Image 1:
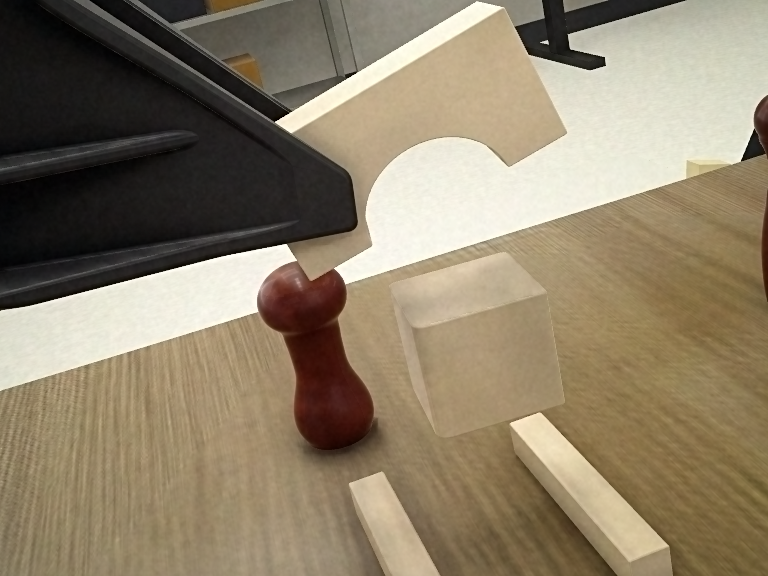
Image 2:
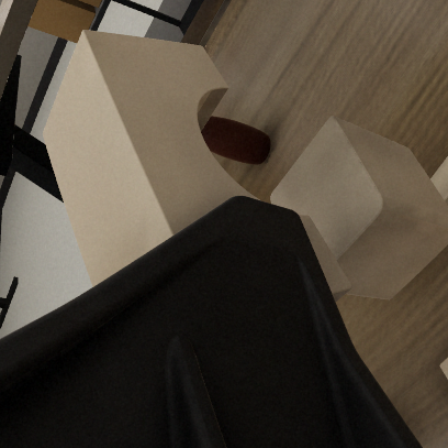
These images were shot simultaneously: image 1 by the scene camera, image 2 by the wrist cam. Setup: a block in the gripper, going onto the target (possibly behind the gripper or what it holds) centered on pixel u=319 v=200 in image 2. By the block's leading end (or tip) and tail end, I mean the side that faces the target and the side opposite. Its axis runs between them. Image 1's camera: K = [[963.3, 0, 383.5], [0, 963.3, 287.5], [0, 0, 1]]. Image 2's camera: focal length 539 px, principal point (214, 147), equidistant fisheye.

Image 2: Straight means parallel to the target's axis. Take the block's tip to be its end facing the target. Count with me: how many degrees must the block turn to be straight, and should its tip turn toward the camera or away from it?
10 degrees, toward the camera.

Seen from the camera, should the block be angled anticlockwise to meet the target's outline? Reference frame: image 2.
Yes

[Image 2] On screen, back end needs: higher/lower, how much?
Higher, 14°

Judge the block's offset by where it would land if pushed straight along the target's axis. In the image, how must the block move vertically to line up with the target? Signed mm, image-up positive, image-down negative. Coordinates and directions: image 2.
+4.3 mm
